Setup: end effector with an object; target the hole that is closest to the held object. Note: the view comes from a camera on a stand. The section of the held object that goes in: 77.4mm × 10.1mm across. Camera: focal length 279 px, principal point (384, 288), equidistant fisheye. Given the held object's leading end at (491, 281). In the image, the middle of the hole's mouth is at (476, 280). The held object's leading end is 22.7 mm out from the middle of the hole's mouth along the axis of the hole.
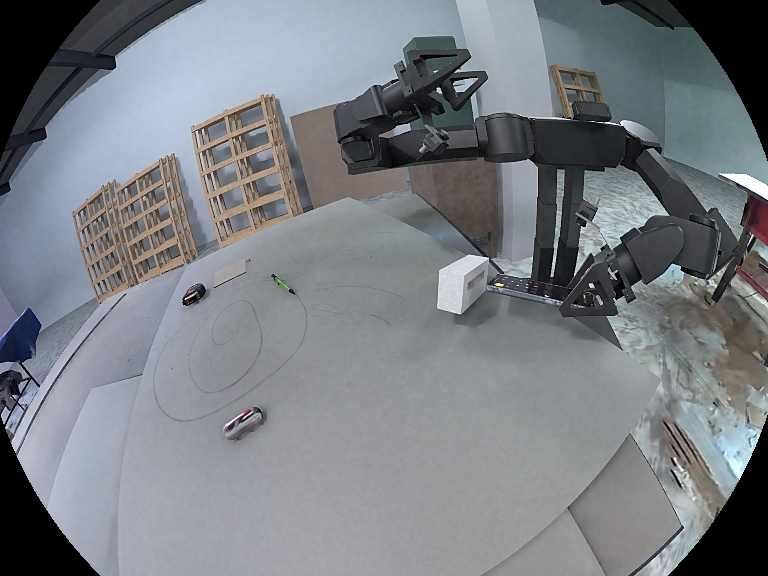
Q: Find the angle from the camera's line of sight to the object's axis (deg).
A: 76 degrees

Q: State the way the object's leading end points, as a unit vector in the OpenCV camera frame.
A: [-0.79, -0.20, 0.57]

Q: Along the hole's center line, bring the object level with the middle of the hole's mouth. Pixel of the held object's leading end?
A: (477, 278)

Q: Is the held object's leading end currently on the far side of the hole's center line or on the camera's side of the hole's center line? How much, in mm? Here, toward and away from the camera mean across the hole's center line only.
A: Unclear from this view: probably between 6.0 mm to the camera's side and 17.0 mm to the far side. I'd look again from closer, or from another side.

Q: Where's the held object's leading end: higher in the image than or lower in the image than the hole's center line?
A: Higher
